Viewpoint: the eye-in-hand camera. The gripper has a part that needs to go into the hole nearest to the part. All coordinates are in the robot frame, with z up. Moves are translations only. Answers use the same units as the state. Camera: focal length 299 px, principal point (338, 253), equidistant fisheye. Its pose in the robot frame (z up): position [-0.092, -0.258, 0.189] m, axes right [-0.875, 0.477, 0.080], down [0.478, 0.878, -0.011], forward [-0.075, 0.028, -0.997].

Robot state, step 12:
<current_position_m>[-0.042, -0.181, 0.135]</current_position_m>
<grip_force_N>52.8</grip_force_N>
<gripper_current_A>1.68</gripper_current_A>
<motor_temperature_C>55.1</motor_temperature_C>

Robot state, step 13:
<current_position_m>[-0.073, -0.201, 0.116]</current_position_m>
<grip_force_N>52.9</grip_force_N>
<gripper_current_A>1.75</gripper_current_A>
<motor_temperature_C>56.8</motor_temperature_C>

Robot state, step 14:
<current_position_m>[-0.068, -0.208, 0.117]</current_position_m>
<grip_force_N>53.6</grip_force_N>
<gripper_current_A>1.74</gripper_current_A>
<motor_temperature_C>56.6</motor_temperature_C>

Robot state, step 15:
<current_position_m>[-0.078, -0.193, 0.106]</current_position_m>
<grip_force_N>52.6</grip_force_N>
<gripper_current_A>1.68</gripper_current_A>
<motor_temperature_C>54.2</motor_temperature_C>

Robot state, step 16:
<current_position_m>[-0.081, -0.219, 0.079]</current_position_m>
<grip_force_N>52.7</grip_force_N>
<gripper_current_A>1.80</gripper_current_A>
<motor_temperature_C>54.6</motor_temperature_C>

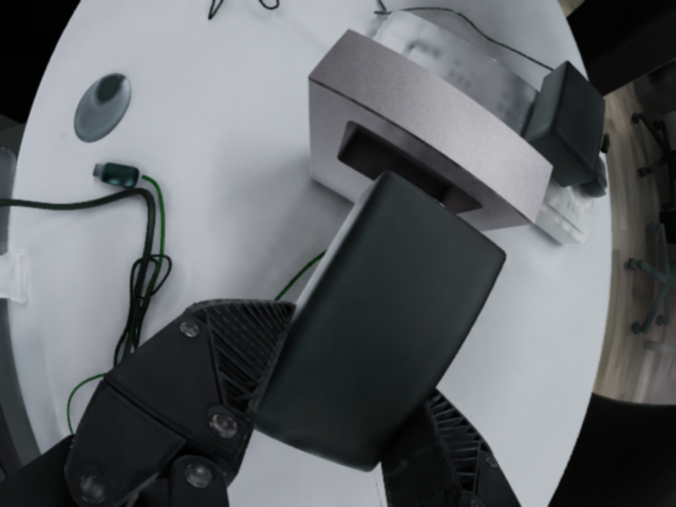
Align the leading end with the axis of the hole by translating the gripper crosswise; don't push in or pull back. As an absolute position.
[-0.073, -0.231, 0.068]

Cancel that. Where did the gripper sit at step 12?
[-0.042, -0.181, 0.135]

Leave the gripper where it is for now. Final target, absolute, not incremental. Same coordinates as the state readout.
[-0.081, -0.219, 0.079]
